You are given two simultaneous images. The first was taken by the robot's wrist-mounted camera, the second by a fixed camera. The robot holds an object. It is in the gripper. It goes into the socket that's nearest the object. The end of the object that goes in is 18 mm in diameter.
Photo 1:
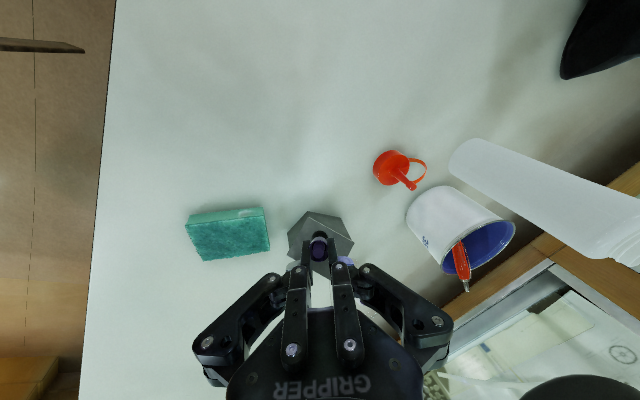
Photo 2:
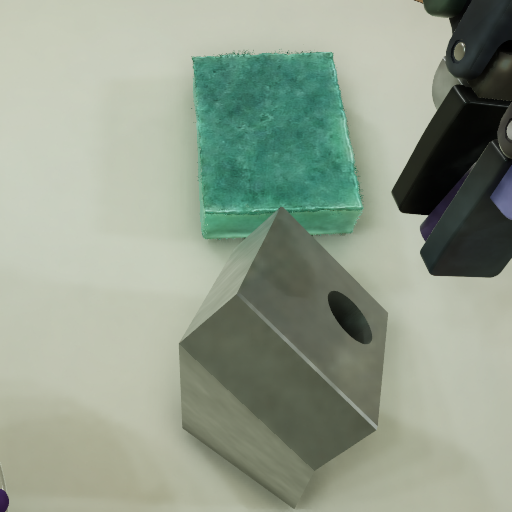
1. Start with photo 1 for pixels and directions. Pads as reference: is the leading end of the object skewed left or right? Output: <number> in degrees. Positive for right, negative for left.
2
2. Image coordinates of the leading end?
(319, 244)
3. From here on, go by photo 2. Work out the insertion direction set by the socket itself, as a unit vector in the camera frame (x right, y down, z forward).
[-0.68, 0.60, 0.43]
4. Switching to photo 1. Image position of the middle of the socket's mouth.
(319, 238)
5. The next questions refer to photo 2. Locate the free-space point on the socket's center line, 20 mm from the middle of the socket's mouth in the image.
(402, 277)
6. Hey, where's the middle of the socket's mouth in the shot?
(350, 317)
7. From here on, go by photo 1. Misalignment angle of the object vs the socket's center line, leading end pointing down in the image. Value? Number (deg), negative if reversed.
-7
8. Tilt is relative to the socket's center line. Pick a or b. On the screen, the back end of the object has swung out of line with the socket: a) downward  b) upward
a
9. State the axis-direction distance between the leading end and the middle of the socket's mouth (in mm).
34.5
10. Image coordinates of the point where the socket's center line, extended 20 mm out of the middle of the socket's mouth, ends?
(319, 240)
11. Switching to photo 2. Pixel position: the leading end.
(440, 245)
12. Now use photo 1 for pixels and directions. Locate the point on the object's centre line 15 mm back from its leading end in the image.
(318, 248)
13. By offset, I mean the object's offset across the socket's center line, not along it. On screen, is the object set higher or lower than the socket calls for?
lower
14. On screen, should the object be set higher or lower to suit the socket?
higher
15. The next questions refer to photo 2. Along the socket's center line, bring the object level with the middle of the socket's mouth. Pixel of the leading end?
(346, 317)
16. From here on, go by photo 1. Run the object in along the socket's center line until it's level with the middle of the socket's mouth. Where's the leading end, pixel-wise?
(320, 240)
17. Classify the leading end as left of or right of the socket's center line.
Right
